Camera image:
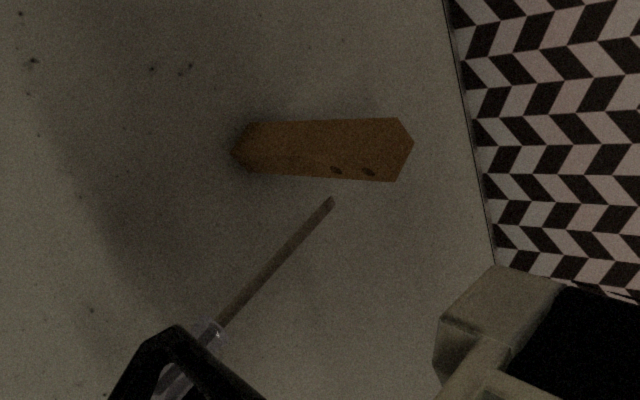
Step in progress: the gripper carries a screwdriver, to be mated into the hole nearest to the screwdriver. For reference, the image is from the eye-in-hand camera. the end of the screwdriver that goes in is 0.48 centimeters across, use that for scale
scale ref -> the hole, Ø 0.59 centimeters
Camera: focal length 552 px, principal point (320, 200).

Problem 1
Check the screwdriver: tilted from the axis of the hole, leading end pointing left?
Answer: No
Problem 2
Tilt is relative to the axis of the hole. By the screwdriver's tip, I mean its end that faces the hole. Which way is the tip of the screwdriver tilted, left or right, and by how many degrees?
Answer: Right, 12 degrees
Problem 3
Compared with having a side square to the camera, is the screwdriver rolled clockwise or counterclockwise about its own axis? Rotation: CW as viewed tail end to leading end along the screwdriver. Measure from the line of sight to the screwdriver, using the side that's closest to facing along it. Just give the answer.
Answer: Clockwise
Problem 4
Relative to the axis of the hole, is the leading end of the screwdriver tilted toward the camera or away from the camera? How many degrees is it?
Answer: Away, 11°
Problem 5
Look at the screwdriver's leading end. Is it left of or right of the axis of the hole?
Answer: Right
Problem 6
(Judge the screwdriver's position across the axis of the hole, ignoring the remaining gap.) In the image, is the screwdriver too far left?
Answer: No
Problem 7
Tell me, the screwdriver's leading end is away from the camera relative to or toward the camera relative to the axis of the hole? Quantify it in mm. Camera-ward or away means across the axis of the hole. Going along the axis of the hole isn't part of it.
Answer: Toward, 1.5 mm
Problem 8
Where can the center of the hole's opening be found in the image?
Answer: (335, 170)
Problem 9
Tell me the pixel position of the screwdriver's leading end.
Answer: (333, 199)
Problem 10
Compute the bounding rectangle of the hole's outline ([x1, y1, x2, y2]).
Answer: [329, 166, 342, 174]
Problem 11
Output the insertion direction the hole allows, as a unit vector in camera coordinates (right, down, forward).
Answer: [0.45, -0.81, 0.36]
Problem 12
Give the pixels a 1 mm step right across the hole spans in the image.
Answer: 2.4
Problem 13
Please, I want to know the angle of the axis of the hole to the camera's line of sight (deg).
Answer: 65°
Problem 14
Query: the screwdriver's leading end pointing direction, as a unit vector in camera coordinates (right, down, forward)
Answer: [0.59, -0.62, 0.52]
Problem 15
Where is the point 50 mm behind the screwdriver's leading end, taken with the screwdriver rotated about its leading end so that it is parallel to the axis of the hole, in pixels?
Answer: (274, 306)
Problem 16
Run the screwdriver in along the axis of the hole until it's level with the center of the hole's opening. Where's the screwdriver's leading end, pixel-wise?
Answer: (347, 174)
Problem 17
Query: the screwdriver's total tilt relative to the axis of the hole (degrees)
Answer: 16°
